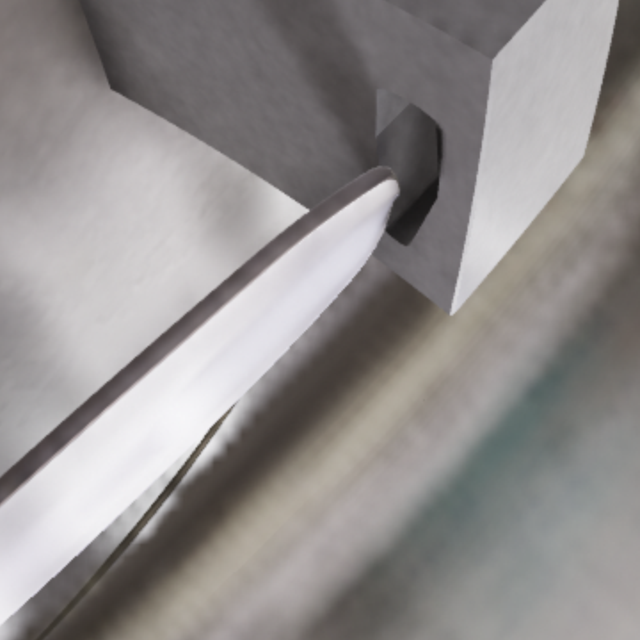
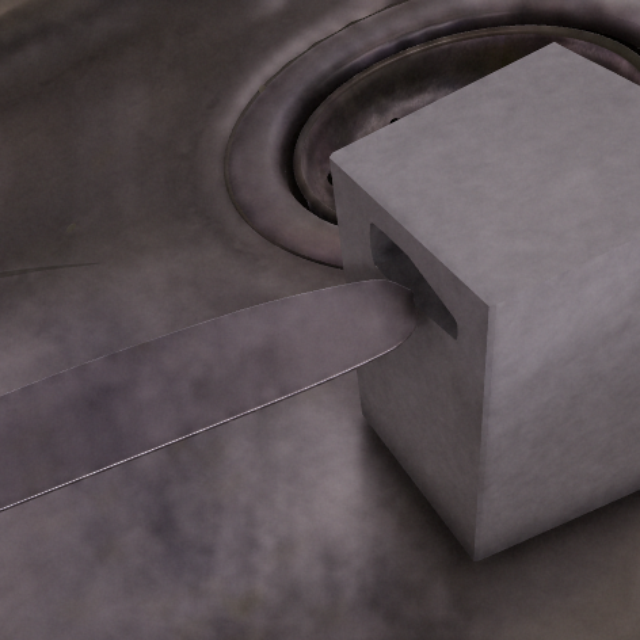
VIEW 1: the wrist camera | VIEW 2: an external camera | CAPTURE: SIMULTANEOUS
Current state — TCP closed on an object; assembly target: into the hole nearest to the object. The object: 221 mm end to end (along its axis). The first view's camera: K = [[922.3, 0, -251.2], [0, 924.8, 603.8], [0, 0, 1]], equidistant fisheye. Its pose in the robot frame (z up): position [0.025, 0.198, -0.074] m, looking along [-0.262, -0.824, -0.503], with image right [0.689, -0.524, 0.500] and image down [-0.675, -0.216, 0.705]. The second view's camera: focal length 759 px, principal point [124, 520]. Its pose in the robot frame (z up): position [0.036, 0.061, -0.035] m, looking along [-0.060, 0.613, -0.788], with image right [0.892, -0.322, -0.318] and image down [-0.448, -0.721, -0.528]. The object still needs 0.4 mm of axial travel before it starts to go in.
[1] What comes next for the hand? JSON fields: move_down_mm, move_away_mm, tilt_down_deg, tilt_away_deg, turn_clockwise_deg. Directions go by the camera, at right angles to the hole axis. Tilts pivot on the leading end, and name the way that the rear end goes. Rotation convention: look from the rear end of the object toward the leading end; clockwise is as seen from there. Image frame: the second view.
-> {"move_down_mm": -1.8, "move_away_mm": 0.6, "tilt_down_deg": 4, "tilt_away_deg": -1, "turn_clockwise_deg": 0}
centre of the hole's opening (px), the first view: [405, 178]
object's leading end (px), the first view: [395, 188]
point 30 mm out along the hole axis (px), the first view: [196, 393]
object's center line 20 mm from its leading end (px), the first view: [271, 319]
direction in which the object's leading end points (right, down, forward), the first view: [0.72, -0.67, -0.16]
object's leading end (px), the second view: [415, 296]
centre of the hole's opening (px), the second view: [410, 281]
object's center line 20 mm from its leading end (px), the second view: [254, 359]
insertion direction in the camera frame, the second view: [0.90, -0.42, -0.08]
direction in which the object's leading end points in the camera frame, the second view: [0.93, -0.35, -0.10]
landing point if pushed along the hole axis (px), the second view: [418, 294]
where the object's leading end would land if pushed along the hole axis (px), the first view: [397, 185]
